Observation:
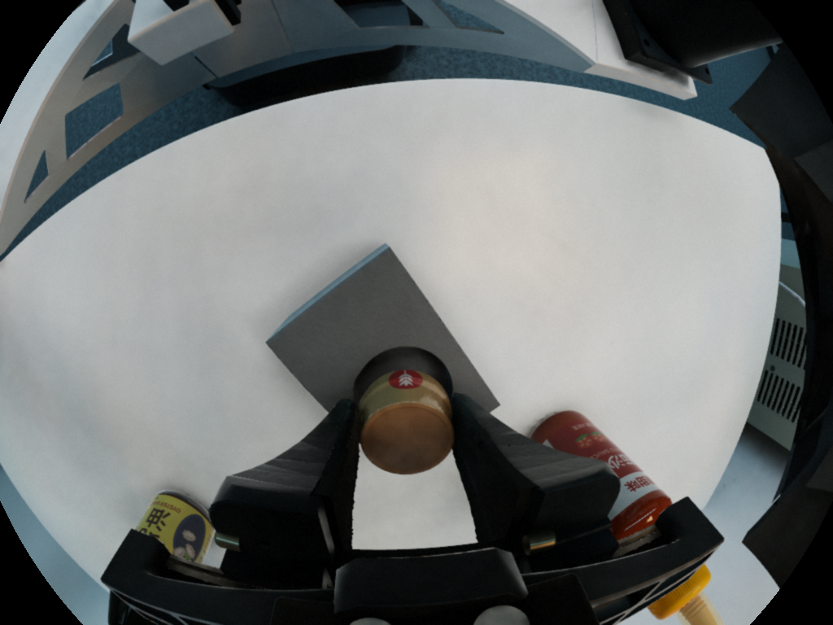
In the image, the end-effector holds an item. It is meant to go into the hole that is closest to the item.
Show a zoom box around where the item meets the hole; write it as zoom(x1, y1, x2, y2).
zoom(290, 320, 460, 490)
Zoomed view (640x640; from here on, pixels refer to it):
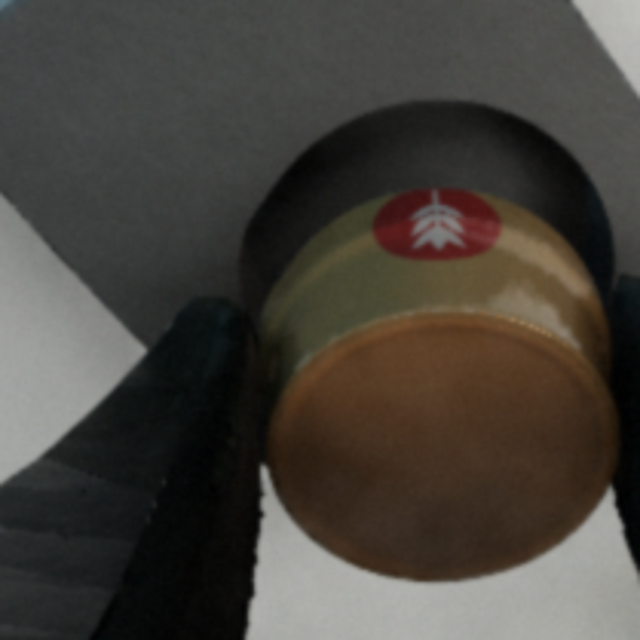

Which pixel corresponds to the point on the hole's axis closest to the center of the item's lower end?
(433, 294)

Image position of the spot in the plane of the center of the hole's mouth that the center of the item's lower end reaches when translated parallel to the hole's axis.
(429, 320)

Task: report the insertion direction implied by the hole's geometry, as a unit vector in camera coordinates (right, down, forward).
[-0.14, -0.25, 0.96]

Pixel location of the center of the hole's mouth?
(429, 278)

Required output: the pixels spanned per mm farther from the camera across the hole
8.1

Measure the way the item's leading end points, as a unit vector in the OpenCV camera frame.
[-0.08, -0.25, 0.96]

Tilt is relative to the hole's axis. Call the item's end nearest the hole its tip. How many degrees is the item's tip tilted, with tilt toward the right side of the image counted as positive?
3°

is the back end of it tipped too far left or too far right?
left

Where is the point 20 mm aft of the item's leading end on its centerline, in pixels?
(444, 450)

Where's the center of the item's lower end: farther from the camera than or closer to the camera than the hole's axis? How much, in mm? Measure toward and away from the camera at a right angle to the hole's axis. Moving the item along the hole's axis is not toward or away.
Farther, 5.2 mm

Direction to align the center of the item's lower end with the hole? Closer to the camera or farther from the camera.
Closer

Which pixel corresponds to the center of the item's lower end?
(432, 336)

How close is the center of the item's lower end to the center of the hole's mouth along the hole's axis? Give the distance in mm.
3.4 mm

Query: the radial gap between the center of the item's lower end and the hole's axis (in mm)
5.3 mm
